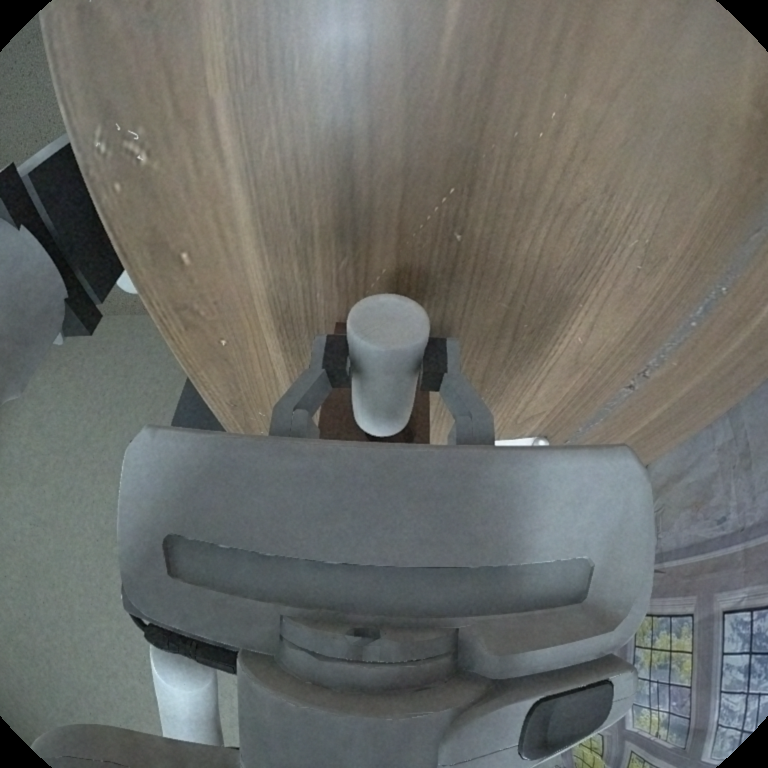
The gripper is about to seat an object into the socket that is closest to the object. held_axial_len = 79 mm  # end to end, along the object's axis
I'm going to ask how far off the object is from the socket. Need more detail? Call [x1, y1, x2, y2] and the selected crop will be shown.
[280, 270, 490, 480]
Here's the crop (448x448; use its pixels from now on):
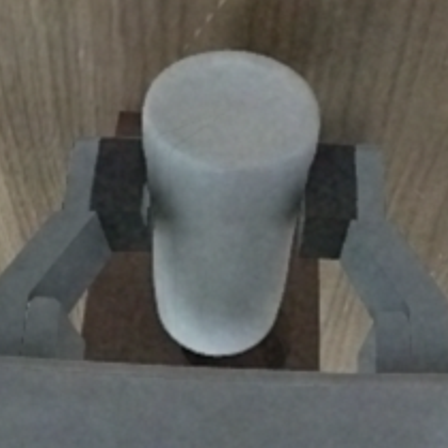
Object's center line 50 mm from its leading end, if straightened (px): (227, 193)
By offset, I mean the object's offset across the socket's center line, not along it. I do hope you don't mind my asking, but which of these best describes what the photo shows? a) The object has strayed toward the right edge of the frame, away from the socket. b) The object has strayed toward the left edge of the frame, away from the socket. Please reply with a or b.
b
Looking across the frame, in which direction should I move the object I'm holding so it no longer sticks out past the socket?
To the right.
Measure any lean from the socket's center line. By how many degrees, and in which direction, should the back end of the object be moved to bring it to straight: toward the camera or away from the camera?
2°, away from the camera
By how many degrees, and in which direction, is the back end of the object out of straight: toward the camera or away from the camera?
2°, toward the camera
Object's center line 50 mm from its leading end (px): (225, 198)
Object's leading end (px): (217, 305)
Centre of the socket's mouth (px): (236, 334)
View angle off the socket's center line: 26°
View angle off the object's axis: 26°
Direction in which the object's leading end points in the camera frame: [-0.04, 0.52, 0.86]
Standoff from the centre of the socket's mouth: 17 mm
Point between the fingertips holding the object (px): (228, 149)
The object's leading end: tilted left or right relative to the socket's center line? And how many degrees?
0°
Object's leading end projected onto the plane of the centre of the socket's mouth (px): (215, 333)
